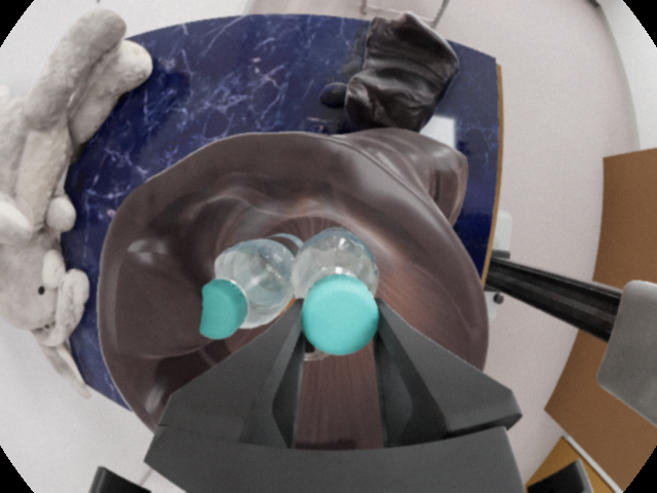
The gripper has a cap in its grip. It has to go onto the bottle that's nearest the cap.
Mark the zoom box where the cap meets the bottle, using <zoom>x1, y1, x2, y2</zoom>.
<zoom>250, 210, 410, 370</zoom>
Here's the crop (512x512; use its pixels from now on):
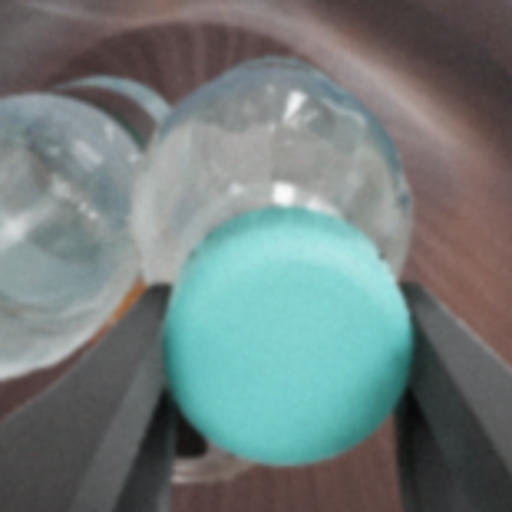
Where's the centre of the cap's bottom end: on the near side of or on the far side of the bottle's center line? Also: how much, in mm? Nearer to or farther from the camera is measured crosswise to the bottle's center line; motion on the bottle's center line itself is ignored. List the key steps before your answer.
Leading end at (284, 317), bottle at (268, 276)
Gap along the axis ≈ 26.9 mm
Pushed straight on, it lands at (283, 265)
Its miss has a component of 10.9 px to the near side
Scale that way ≈ 5.7 px/mm
Offset = 10.9 / 5.7 = 1.9 mm
So: 1.9 mm to the near side
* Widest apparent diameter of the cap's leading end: 229 px
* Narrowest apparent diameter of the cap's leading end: 213 px
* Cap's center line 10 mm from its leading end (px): (286, 341)
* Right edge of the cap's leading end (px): (399, 315)
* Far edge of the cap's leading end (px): (284, 420)
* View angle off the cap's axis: 18°
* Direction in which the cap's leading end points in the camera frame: [0.01, -0.08, 1.00]
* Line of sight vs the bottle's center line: 16°
